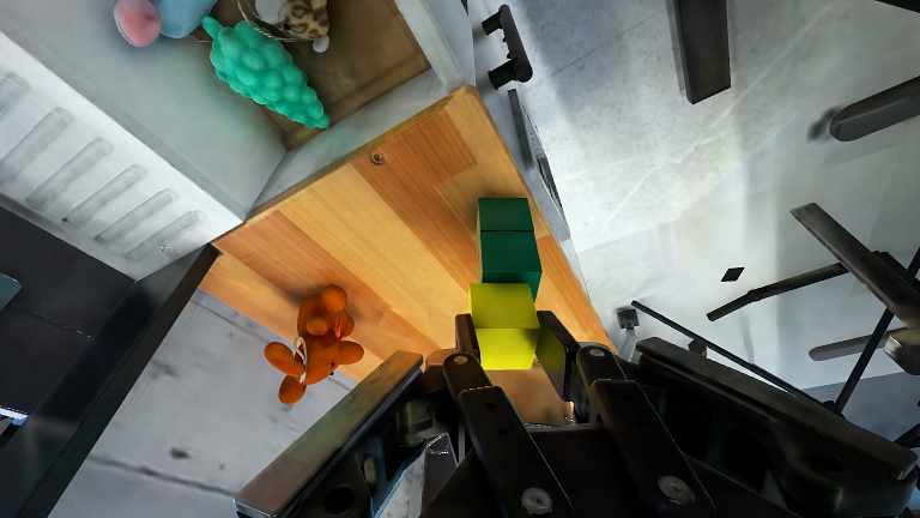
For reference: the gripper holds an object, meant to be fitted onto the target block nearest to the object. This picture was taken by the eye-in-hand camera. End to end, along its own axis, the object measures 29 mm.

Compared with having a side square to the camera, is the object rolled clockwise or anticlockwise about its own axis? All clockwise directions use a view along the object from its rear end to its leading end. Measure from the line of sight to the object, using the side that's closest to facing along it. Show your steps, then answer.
Across its leading end, its midline runs from [468, 304] to [525, 304]
Square to the camera, that would run from [468, 308] to [525, 300]
So it's rolled about 11° clockwise
Answer: clockwise
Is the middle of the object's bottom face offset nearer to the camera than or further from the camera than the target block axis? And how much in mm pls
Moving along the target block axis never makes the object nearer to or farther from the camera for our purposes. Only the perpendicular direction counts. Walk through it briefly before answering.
Leading end at [496, 304], target block at [509, 291]
Gap along the axis ≈ 4.2 mm
Pushed straight on, it lands at [496, 297]
Its miss has a component of 5.3 px further from the camera
Scale that way ≈ 1.22 px/mm
Offset = 5.3 / 1.22 = 4.3 mm
Answer: further, 4.3 mm
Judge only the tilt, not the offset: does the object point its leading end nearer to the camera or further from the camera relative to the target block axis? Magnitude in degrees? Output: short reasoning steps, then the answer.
If it were straight, the object would be seen about 53° from end-on
It's seen about 45° from end-on
Its rear end leans 53 - 45 = 8° nearer to the camera, so its leading end points further from the camera
Answer: further, 8°
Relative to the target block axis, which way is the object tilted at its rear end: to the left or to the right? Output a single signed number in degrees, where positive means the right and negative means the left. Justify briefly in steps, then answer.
Leading end at [496, 304]
20 mm back along its center line: [501, 334]
If it were straight, that would be at [499, 338]
The difference has a component of 2.0 px to the right
At about 2.14 px/mm, that's 2.0 / 2.14 = 0.9 mm
Its rear end leans asin(0.9 / 20) = 3° that way, so its leading end points to the left
Answer: 3
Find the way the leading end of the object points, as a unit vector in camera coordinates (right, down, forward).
[-0.03, -0.60, 0.80]
